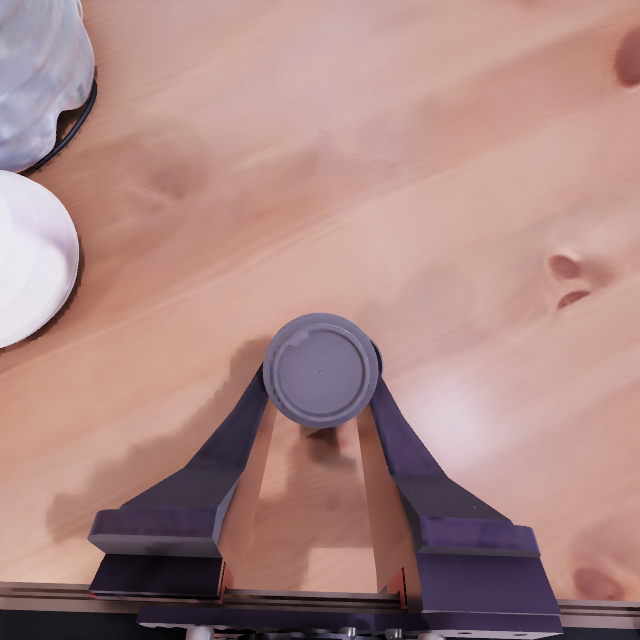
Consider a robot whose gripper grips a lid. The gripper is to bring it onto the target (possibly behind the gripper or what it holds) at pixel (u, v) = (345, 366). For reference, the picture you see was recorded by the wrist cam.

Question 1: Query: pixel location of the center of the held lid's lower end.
(320, 369)

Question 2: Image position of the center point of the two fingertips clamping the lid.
(319, 348)

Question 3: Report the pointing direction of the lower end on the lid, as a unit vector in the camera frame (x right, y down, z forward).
[-0.03, -0.03, 1.00]

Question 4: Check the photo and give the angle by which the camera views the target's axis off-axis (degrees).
6°

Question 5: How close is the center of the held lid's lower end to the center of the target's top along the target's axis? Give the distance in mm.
Hard to tell when looking along the axis: probably 27 to 45 mm. A look from the side would settle it.

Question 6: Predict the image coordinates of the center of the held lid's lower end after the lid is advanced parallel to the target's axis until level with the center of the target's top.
(320, 376)

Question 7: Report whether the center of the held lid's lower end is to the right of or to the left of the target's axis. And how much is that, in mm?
left, 10.4 mm

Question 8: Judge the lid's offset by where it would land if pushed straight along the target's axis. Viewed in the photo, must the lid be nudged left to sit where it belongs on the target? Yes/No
No

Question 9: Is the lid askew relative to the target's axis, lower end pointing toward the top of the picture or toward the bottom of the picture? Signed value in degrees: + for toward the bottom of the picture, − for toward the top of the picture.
-13

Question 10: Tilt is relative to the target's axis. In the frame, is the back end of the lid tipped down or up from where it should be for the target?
down

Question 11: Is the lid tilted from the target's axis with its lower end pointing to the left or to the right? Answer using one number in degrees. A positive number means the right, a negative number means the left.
-1

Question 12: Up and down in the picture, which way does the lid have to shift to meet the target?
Up

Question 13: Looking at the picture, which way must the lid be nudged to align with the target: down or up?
Up
